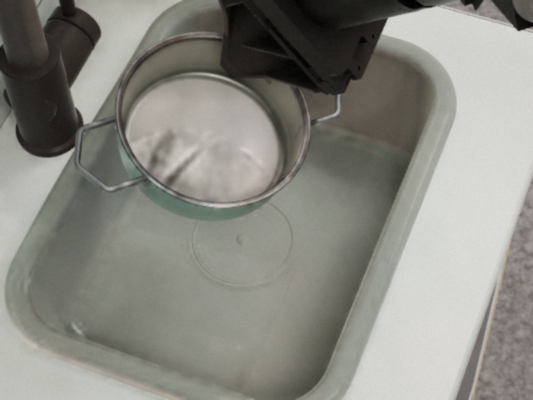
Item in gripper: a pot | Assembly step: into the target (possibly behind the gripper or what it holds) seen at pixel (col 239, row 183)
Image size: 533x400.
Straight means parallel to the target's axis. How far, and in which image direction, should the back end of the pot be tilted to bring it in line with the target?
14° to the left
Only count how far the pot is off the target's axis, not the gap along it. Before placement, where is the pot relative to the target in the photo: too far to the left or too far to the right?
It's too far to the left.
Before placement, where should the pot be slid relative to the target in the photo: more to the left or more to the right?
It should be slid more to the right.
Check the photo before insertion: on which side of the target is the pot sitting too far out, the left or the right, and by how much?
The left, 16.1 mm
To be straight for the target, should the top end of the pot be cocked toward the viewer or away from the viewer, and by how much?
Away from the viewer, 8°
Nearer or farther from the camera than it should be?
farther
